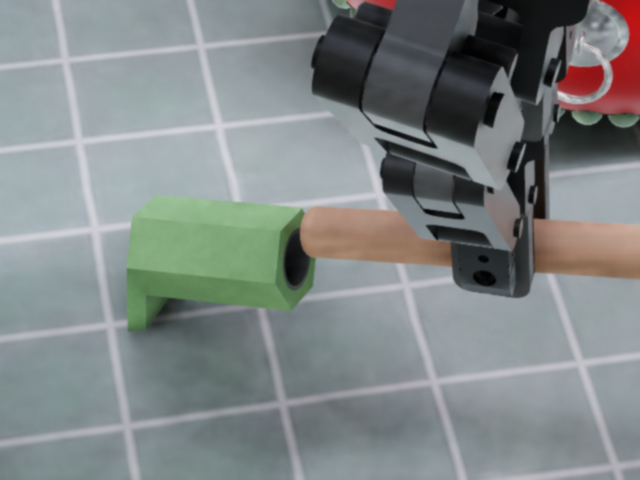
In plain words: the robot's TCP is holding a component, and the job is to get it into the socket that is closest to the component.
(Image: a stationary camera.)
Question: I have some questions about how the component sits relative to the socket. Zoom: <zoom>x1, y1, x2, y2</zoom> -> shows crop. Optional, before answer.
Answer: <zoom>240, 120, 430, 310</zoom>
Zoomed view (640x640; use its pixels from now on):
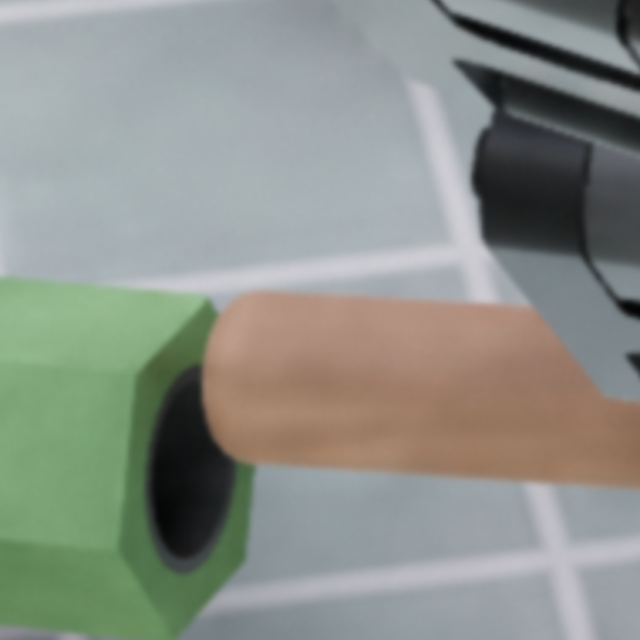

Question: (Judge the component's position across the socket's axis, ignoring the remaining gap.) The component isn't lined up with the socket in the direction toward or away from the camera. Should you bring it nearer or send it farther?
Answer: Farther

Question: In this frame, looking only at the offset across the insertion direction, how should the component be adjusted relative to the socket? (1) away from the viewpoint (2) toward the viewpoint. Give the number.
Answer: 1

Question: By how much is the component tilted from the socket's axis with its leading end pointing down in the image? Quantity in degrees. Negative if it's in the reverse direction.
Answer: 2

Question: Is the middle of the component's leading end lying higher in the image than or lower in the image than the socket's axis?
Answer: Higher

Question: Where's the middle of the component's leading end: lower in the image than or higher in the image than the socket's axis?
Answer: Higher

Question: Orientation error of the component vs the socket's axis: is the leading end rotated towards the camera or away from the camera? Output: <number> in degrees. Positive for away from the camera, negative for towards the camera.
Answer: -5

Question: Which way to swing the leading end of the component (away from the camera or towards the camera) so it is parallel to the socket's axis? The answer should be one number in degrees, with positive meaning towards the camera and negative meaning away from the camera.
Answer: -5

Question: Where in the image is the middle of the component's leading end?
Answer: (221, 374)

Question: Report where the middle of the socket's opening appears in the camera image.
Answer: (191, 469)

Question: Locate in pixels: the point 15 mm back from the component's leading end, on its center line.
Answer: (384, 385)

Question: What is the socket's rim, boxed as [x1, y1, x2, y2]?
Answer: [151, 379, 230, 559]

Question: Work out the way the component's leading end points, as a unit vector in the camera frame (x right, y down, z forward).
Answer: [-0.94, -0.06, 0.33]

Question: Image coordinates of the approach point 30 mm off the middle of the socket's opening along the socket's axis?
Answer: (504, 500)

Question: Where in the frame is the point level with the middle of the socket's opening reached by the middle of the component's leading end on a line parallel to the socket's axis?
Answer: (174, 370)

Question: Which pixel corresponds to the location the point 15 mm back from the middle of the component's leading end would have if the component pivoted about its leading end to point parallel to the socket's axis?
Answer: (378, 389)

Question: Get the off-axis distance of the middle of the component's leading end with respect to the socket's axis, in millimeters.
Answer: 10
